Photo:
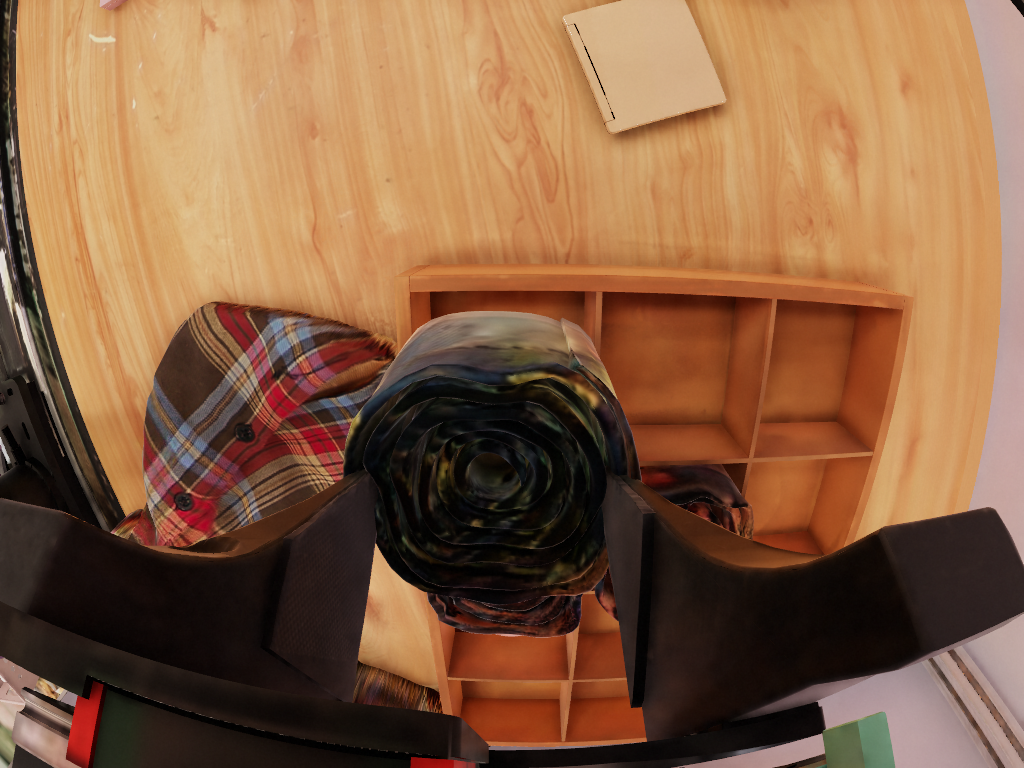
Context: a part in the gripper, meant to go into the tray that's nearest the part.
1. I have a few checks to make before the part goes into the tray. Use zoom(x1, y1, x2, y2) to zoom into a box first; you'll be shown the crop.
zoom(320, 180, 660, 520)
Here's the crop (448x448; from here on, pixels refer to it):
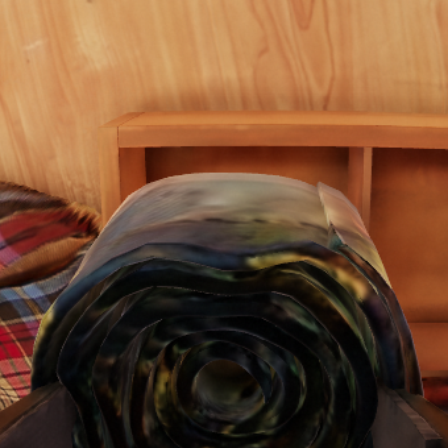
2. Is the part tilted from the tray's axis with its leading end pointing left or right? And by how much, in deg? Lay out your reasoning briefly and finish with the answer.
Leading end at (237, 303)
50 mm back along its center line: (229, 398)
If it were straight, that would be at (225, 387)
The difference has a component of 5.4 px right
At about 4.46 px/mm, that's 5.4 / 4.46 = 1.2 mm
Its rear end leans asin(1.2 / 50) = 1° that way, so its leading end points left
Answer: 1° left
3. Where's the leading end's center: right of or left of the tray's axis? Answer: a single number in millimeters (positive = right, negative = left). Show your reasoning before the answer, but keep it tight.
Leading end at (237, 303), tray at (241, 264)
Gap along the axis ≈ 33.6 mm
Pushed straight in, it lands at (242, 266)
Its miss has a component of 1.1 px right
Scale that way ≈ 2.95 px/mm
Offset = 1.1 / 2.95 = 0.4 mm
Answer: 0.4
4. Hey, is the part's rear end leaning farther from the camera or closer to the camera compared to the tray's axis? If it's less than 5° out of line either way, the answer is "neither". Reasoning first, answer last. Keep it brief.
If it were straight, the part would be seen about 22° from end-on
It's seen about 25° from end-on
Its rear end leans 25 - 22 = 3° farther from the camera, so its leading end points closer to the camera
Answer: neither
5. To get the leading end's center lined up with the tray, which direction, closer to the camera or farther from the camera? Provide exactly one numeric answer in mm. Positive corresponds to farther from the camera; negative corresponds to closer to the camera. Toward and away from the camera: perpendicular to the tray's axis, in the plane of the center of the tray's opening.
-0.6
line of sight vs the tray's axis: 19°
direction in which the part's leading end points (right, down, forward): [0.01, -0.38, 0.93]
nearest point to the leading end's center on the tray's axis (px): (236, 301)
